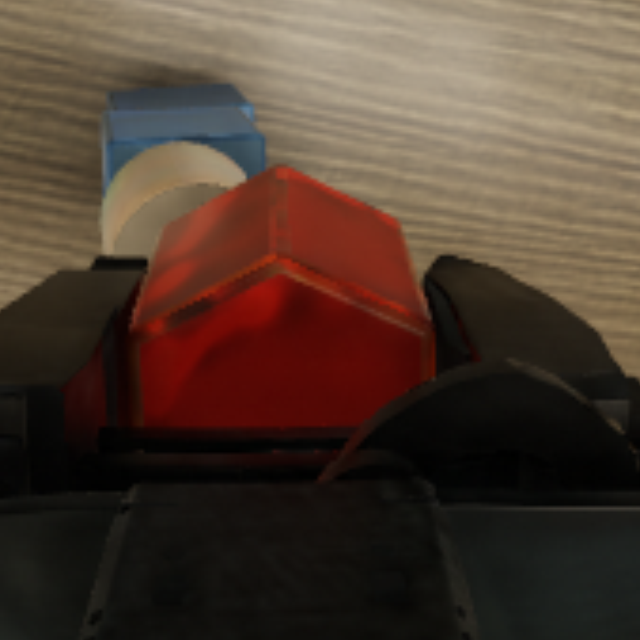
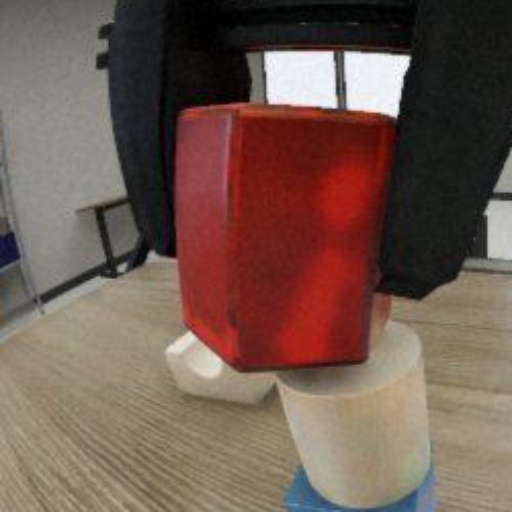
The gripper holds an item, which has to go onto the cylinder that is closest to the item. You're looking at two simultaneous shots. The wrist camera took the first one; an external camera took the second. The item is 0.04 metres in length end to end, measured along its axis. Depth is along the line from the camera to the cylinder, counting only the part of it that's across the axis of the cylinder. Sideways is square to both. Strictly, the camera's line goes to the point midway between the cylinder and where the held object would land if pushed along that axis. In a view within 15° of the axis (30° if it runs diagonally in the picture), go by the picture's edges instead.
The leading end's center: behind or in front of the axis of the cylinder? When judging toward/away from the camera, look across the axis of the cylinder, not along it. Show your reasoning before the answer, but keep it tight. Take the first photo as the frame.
The first photo: leading end at [280, 285], cylinder at [199, 270]
The second photo: leading end at [288, 324], cylinder at [345, 349]
Let g be the gap along the axis, d the offset away from the first photo's camera, and s the offset to the right in the first photo
s ≈ 10.2 mm
In the first photo it looks 6.7 mm out along the axis: 0.34 g + 0.94 d - 0.08 s = 6.7
In the second photo it looks 6.8 mm out along the axis: 0.87 g + 0.49 d - 0.01 s = 6.8
Solving: g = 4.3 mm, d = 6.4 mm
So: Behind
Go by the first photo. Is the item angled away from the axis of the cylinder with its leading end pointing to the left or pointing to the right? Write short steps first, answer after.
Leading end at [280, 285]
30 mm back along its center line: [280, 372]
If it were straight, that would be at [325, 360]
The difference has a component of 45.2 px to the left
At about 7.73 px/mm, that's 45.2 / 7.73 = 5.8 mm
Its tail end leans asin(5.8 / 30) = 11° that way, so its leading end points to the right
So: Right
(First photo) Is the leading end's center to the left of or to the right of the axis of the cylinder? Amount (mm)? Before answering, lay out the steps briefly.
Leading end at [280, 285], cylinder at [199, 270]
Gap along the axis ≈ 4.3 mm
Pushed straight on, it lands at [274, 276]
Its miss has a component of 65.0 px to the right
Scale that way ≈ 6.35 px/mm
Offset = 65.0 / 6.35 = 10.2 mm
So: Right, 10.2 mm
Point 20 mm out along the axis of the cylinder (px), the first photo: [217, 316]
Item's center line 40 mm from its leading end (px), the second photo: [300, 111]
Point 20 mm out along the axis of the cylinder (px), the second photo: [329, 247]
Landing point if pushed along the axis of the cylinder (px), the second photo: [293, 343]
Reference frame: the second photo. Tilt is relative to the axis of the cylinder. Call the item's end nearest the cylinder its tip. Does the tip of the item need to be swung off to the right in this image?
Yes.
